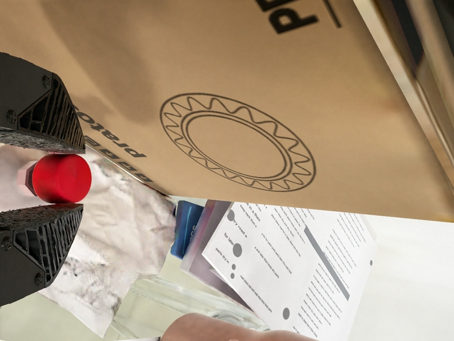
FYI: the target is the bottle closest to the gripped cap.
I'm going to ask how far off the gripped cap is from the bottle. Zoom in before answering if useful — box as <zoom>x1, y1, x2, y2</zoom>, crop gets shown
<zoom>0, 140, 100, 240</zoom>
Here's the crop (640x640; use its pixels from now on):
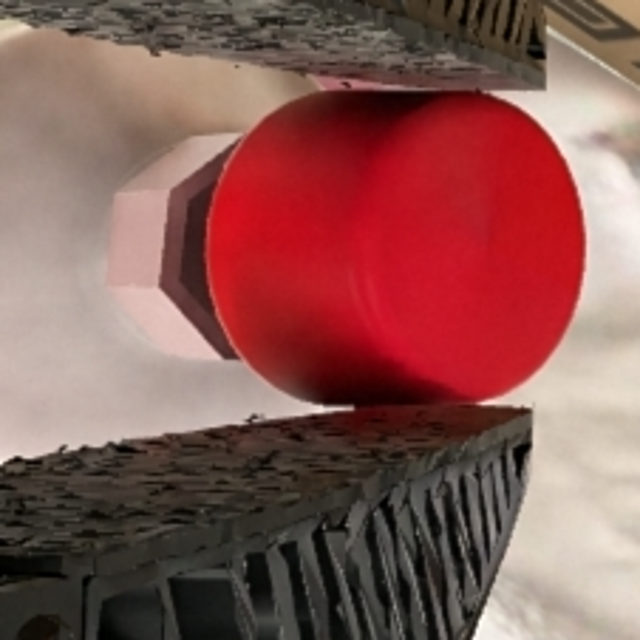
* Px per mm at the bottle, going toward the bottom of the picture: 12.8
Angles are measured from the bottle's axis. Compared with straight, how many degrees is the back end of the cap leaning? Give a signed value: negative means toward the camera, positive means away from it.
+22°
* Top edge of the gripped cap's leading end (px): (330, 91)
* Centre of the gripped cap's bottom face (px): (327, 248)
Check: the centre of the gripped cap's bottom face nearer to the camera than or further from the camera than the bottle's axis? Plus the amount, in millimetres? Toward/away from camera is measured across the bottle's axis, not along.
Further, 0.3 mm
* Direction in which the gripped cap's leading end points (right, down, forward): [-0.93, 0.01, 0.37]
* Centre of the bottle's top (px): (285, 248)
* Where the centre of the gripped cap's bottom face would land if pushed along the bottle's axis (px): (288, 247)
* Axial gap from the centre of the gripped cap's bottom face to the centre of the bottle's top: 7.3 mm
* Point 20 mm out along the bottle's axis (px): (395, 249)
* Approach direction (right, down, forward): [-0.72, 0.01, 0.69]
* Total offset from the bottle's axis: 0.3 mm
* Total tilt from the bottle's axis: 22 deg
